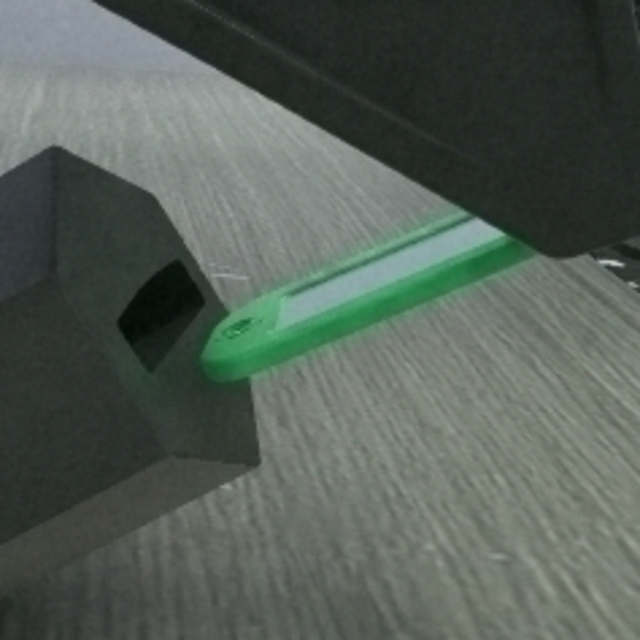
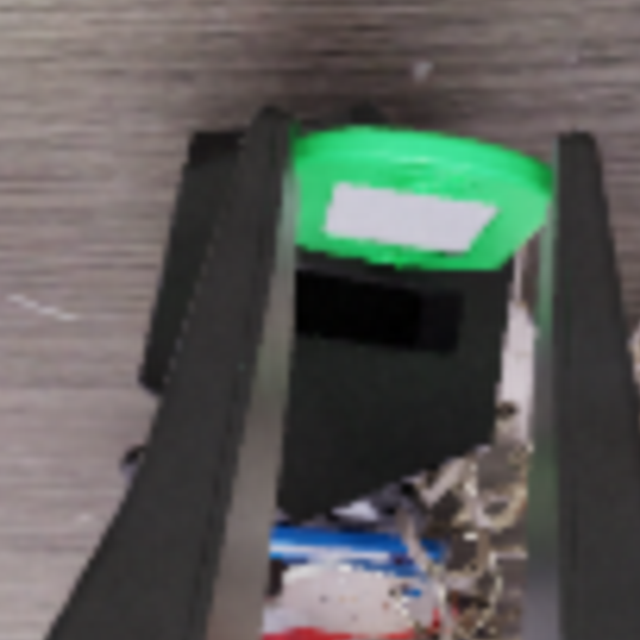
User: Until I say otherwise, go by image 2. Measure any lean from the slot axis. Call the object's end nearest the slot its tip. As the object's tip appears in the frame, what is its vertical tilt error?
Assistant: Tip tilted down
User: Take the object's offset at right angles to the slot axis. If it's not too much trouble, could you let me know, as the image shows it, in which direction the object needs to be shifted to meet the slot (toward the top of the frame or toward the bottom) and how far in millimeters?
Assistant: Toward the bottom of the frame, 5.2 mm
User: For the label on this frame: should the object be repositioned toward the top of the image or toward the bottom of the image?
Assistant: Bottom
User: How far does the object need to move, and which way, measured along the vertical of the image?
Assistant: 5.2 mm toward the bottom
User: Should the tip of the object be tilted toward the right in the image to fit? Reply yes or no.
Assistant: no
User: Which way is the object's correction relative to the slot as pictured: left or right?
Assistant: Left
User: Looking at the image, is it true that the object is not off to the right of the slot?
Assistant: No
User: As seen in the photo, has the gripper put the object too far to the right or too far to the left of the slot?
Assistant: It has put it too far to the right.
